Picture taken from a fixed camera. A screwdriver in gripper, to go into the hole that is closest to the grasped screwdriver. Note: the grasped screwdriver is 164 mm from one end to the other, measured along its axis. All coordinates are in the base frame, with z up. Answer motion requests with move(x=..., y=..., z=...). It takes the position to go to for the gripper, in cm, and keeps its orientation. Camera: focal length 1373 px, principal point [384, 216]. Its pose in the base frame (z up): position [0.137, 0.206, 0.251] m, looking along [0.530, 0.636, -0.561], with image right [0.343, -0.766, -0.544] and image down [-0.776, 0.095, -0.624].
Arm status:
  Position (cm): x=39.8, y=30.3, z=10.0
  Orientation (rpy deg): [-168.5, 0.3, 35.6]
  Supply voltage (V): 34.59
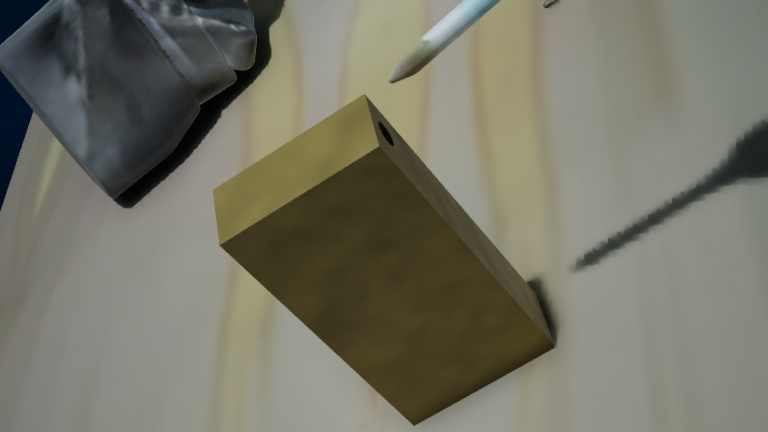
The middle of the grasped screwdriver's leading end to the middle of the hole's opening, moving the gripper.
move(x=39.1, y=30.8, z=9.0)
